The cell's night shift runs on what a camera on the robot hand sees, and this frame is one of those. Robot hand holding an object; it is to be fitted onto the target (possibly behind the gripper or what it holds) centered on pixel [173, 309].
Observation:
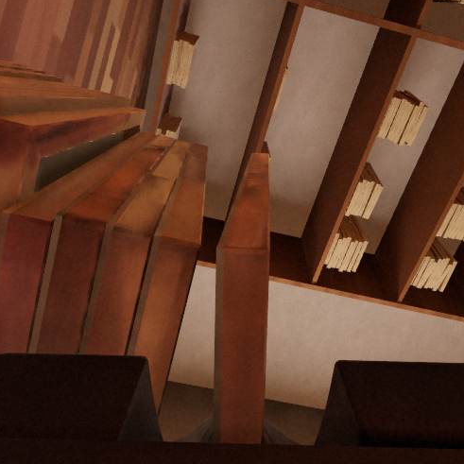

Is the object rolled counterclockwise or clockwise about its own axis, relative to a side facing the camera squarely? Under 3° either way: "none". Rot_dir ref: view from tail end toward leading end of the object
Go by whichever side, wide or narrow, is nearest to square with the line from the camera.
Counterclockwise
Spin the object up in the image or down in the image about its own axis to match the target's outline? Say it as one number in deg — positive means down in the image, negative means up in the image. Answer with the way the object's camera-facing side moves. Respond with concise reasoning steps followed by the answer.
Across its leading end, its midline runs from [235, 460] to [242, 176]
Matched to the target, that would run from [235, 458] to [242, 177]
So it's rolled about 1° up in the image
Final answer: 1
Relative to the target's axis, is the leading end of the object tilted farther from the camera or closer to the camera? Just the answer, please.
Farther
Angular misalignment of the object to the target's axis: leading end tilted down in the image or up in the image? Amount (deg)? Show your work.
Leading end at [239, 325]
10 mm back along its center line: [258, 326]
If it were straight, that would be at [257, 328]
The difference has a component of 2.6 px up in the image
At about 2.01 px/mm, that's 2.6 / 2.01 = 1.3 mm
Its tail end leans asin(1.3 / 10) = 7° that way, so its leading end points down in the image
Final answer: Down, 7°
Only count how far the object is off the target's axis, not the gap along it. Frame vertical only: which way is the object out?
Toward the bottom
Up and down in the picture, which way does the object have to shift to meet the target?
Up
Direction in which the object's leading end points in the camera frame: [-1.00, -0.03, 0.07]
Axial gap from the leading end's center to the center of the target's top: 35.3 mm
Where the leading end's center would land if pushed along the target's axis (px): [173, 311]
